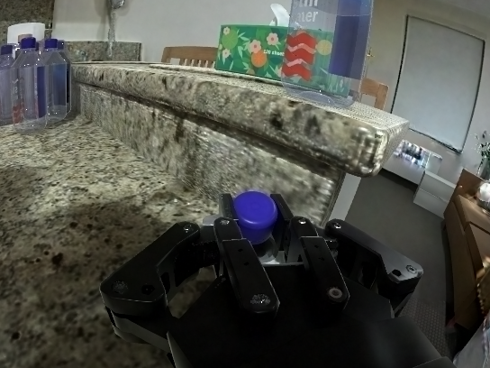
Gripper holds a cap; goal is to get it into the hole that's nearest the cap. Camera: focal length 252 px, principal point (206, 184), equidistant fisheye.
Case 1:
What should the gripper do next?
Swing the cap's back end 19° further from the camera, pivoting on its bottom. Move the cap 5.6 mm to the right and 3.5 mm further from the camera. Then guide it straight in.
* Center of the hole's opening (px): (253, 245)
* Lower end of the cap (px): (250, 226)
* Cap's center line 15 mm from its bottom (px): (254, 211)
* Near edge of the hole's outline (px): (250, 259)
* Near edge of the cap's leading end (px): (245, 244)
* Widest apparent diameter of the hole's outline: 42 px
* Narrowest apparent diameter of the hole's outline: 26 px
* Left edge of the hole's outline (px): (233, 239)
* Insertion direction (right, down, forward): [-0.12, 0.88, 0.45]
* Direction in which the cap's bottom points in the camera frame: [0.00, 0.70, 0.71]
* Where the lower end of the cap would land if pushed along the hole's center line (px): (245, 246)
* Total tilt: 19°
